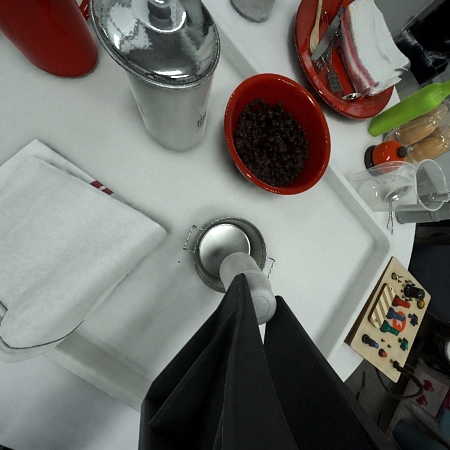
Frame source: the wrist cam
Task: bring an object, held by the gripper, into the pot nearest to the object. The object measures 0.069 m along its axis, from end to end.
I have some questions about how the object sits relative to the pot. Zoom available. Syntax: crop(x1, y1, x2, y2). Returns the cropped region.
crop(160, 190, 320, 350)
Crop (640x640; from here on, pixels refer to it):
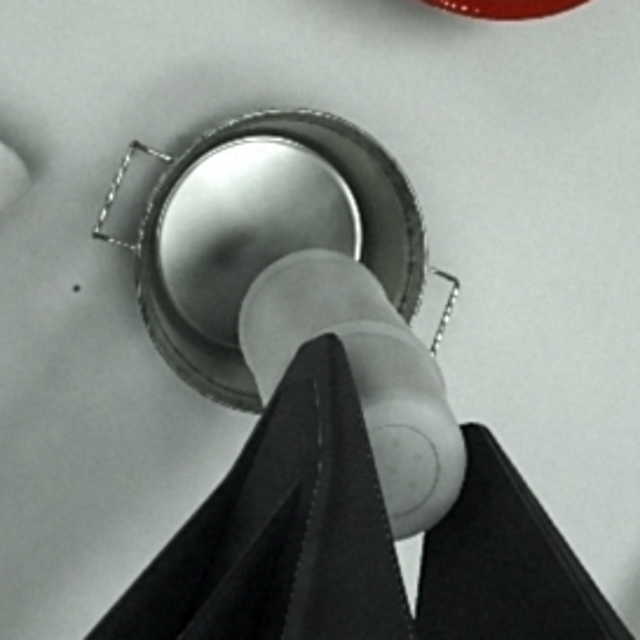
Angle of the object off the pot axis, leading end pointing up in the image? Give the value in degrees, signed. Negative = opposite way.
5
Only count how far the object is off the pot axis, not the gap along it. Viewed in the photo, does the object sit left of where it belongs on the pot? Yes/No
No
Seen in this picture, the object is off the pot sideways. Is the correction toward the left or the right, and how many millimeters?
Toward the left, 2 mm
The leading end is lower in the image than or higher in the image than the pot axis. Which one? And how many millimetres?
16 mm lower
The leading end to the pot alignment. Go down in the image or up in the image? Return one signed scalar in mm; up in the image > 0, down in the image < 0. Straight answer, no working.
16
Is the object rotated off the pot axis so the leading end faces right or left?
Right
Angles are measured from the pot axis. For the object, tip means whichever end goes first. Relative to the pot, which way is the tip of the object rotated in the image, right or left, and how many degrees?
Right, 9 degrees
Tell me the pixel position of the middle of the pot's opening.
(291, 260)
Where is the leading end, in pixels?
(314, 324)
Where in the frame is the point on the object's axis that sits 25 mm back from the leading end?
(334, 361)
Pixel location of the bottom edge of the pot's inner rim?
(292, 411)
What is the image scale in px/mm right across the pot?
3.0
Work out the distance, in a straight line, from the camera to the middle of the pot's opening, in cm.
18.7 cm
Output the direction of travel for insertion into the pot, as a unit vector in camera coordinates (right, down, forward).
[-0.25, 0.03, 0.97]
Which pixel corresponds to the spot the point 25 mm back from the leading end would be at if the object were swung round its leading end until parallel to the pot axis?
(348, 351)
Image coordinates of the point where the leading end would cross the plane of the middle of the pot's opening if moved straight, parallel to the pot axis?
(297, 310)
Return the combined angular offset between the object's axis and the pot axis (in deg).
10
